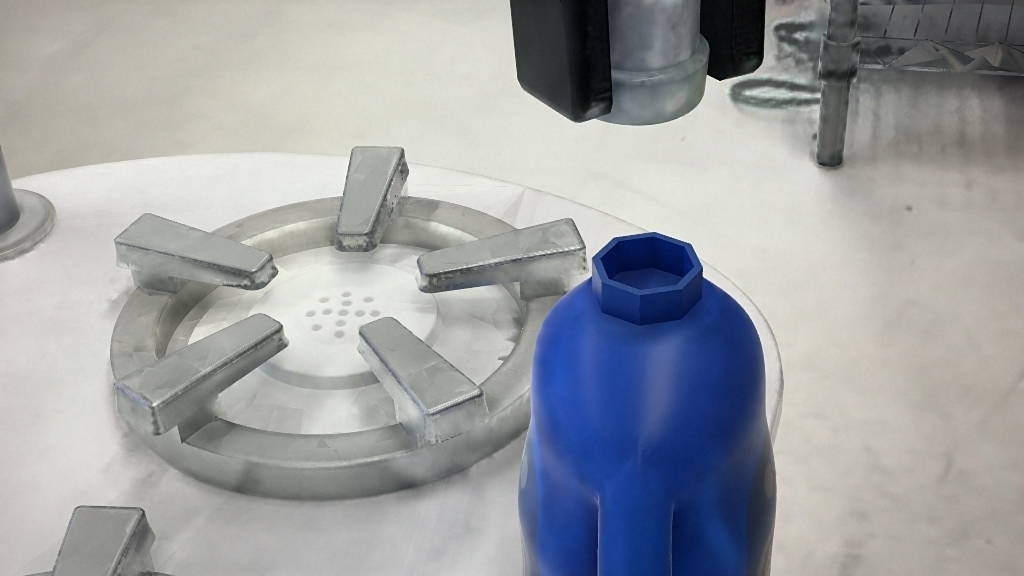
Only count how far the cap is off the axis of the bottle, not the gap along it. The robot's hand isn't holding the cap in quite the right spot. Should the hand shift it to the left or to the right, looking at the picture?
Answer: It should shift it to the right.

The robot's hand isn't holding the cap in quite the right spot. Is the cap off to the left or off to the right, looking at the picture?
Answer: It's off to the left.

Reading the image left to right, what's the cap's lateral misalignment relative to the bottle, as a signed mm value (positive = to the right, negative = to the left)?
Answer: -3.0 mm

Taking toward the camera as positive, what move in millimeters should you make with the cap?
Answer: 4.9 mm

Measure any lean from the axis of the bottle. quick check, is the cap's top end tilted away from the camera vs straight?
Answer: no

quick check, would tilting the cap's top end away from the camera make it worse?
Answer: no

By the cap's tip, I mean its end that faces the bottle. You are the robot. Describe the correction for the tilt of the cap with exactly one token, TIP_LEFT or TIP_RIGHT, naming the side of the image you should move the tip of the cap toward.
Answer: TIP_RIGHT

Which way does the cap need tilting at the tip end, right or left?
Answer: Right
